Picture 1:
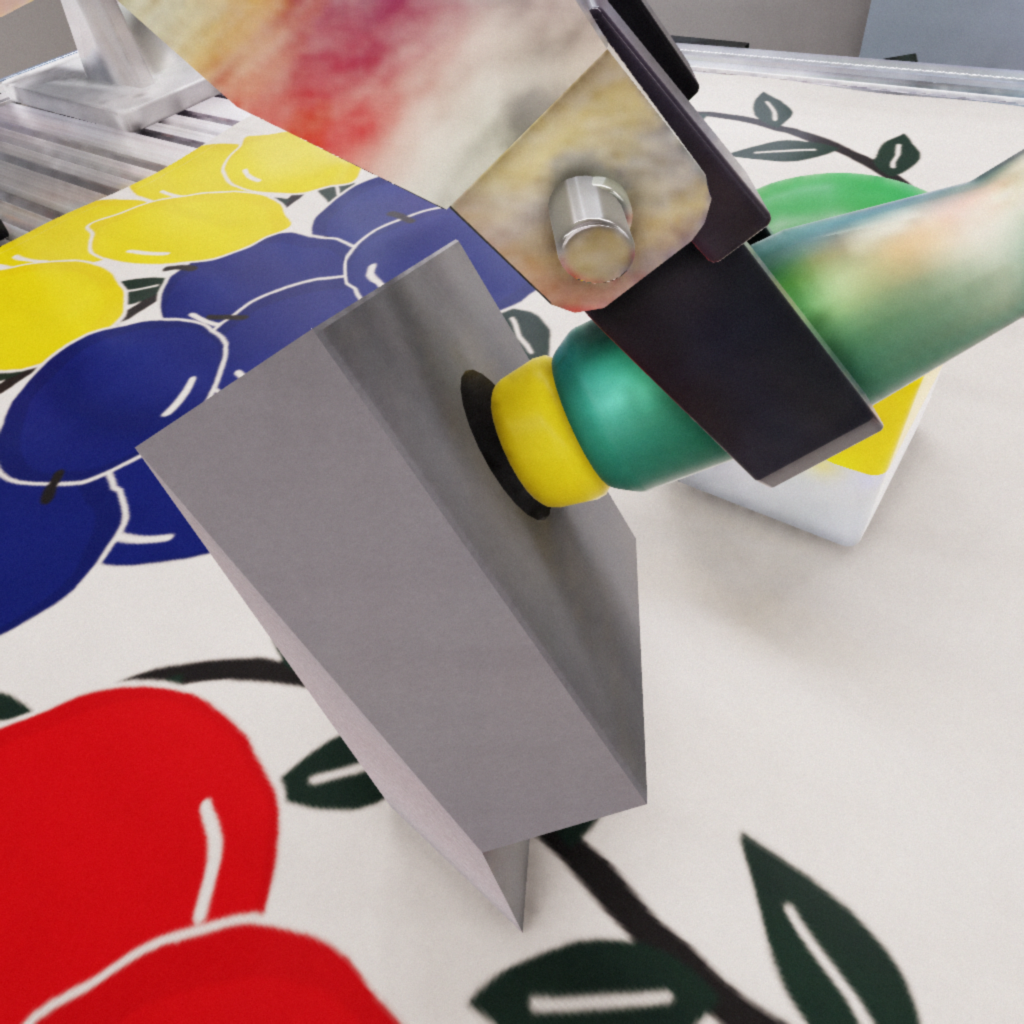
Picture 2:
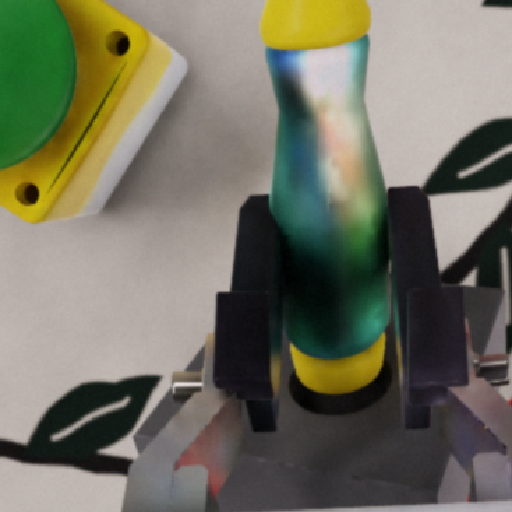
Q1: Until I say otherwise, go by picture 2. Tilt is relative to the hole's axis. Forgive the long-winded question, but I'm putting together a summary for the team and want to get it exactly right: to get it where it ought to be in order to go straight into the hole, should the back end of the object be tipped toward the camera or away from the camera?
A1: Toward
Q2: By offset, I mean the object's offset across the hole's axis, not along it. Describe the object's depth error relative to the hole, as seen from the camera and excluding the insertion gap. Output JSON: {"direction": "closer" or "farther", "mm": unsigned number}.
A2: {"direction": "farther", "mm": 1.8}
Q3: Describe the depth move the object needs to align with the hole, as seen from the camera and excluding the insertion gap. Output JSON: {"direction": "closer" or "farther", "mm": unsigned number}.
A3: {"direction": "closer", "mm": 1.8}
